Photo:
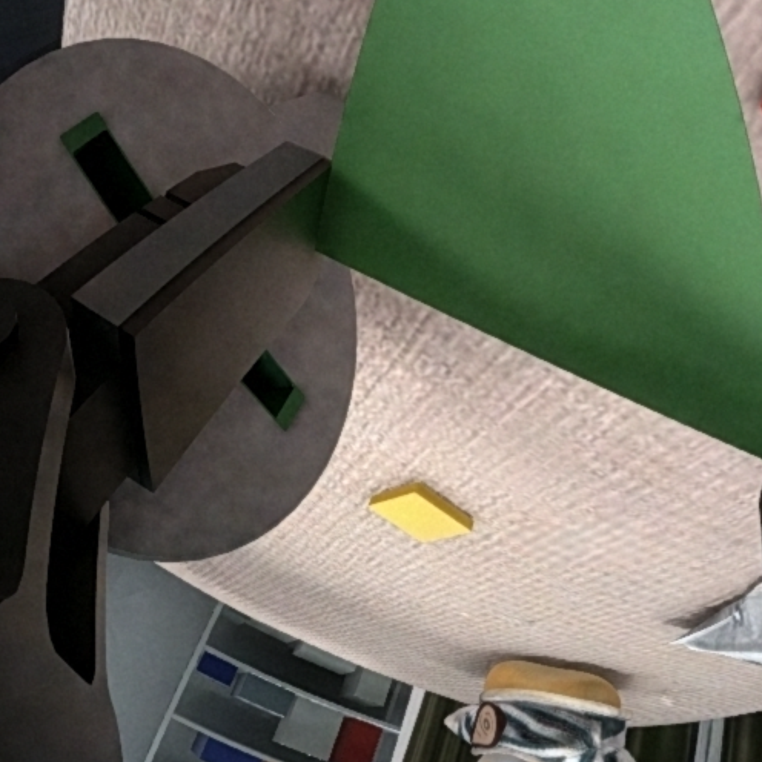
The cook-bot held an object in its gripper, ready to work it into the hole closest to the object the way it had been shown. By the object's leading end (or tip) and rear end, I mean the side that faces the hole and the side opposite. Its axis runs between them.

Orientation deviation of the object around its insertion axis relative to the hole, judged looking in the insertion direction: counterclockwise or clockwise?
clockwise
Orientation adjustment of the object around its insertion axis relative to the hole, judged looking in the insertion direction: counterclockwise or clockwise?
counterclockwise
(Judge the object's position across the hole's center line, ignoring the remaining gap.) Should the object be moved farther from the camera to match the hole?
Yes
